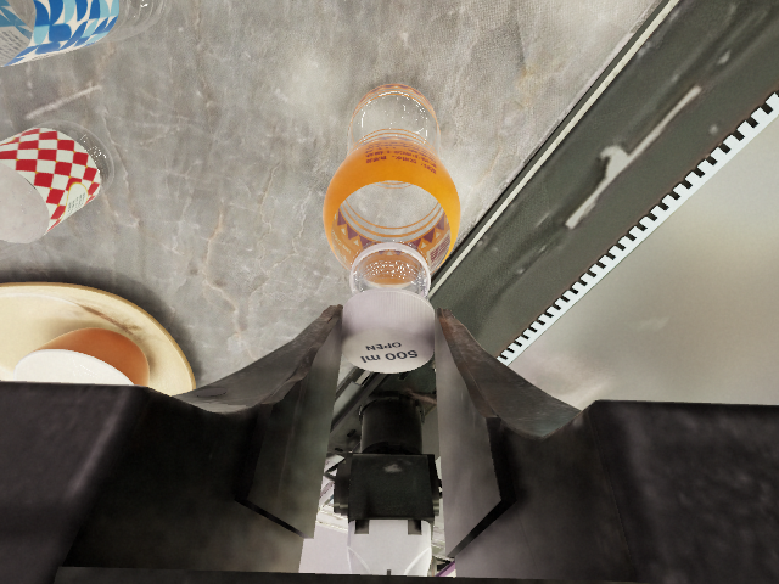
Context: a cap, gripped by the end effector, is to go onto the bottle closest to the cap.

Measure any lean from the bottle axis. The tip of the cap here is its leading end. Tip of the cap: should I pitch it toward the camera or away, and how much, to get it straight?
Away, 17°

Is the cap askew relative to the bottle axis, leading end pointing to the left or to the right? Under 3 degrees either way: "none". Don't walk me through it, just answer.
none

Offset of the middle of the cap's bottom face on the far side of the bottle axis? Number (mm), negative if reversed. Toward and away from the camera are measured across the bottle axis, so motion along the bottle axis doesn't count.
0
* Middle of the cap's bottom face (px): [388, 315]
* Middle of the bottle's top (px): [388, 304]
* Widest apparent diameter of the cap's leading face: 92 px
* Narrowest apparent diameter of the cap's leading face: 52 px
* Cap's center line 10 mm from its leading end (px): [387, 341]
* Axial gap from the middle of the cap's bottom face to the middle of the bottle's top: 7 mm
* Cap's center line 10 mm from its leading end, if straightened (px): [387, 335]
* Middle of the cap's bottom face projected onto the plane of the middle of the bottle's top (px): [388, 303]
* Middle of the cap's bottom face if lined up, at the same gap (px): [388, 316]
